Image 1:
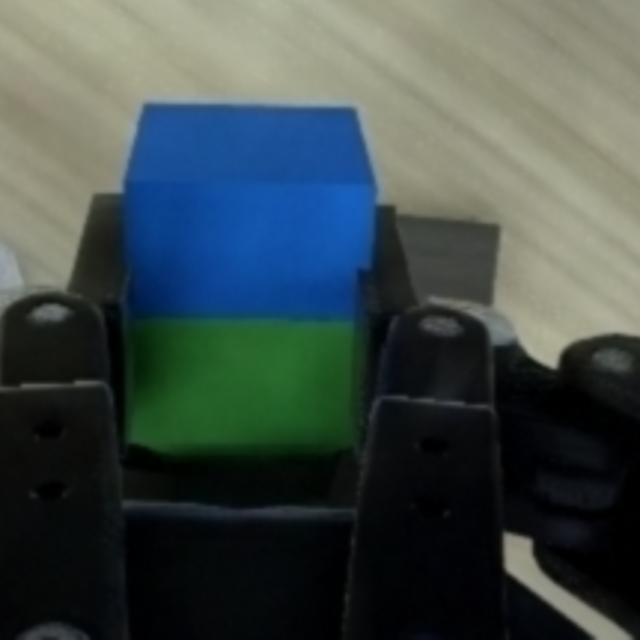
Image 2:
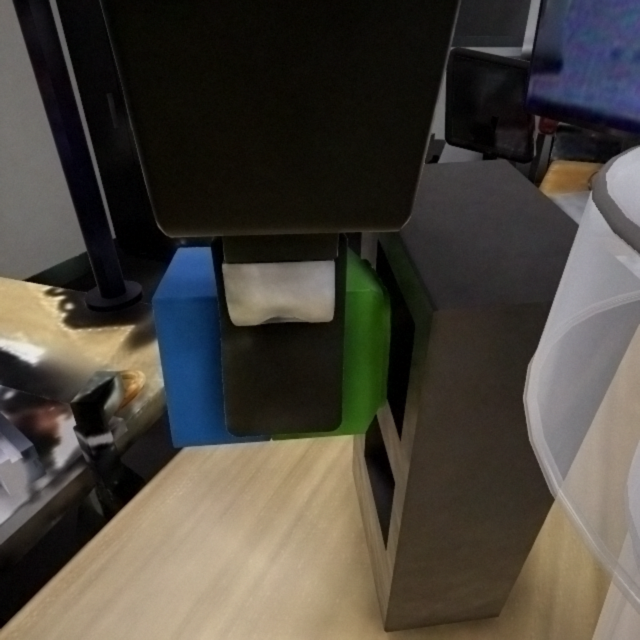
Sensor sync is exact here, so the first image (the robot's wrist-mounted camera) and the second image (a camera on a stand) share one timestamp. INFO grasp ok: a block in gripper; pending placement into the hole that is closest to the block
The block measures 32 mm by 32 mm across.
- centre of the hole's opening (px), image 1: (240, 423)
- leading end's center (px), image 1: (243, 412)
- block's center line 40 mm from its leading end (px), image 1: (249, 163)
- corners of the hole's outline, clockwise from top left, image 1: (169, 361), (362, 386), (327, 499), (101, 464)
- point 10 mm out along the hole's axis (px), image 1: (242, 364)
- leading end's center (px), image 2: (375, 330)
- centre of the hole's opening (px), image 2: (388, 337)
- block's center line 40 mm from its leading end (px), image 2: (192, 339)
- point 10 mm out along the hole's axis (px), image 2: (344, 341)
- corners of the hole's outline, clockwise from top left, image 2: (377, 237), (415, 325), (400, 442), (371, 345)
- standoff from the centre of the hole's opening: 3.0 mm
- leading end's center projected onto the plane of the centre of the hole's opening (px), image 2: (388, 329)
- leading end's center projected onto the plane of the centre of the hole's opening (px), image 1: (243, 429)

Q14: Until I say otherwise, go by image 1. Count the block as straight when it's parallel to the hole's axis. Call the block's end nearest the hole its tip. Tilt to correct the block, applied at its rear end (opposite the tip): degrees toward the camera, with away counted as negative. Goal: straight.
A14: -2°

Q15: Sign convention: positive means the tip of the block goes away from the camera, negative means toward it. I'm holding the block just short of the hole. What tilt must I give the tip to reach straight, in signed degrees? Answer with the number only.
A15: -2

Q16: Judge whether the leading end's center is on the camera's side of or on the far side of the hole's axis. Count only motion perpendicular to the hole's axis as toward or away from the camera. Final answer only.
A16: camera's side

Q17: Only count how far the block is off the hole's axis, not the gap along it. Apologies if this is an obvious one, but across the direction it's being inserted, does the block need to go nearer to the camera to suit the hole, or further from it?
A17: further

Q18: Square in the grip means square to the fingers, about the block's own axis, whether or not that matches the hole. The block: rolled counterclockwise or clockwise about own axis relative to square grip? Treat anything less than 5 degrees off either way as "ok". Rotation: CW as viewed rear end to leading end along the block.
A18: ok

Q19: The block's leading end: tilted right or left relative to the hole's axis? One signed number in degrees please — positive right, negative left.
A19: 0

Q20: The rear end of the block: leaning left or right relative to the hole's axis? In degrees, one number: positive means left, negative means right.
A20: 0

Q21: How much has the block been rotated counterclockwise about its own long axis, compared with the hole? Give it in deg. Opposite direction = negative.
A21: 14

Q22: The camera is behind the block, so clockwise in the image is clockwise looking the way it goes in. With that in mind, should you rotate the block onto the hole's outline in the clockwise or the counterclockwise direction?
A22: Rotate it in the clockwise direction.

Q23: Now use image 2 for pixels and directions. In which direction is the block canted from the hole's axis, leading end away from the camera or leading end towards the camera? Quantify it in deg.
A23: away, 1 degree

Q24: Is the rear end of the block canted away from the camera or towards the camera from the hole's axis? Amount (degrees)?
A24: towards, 1 degree
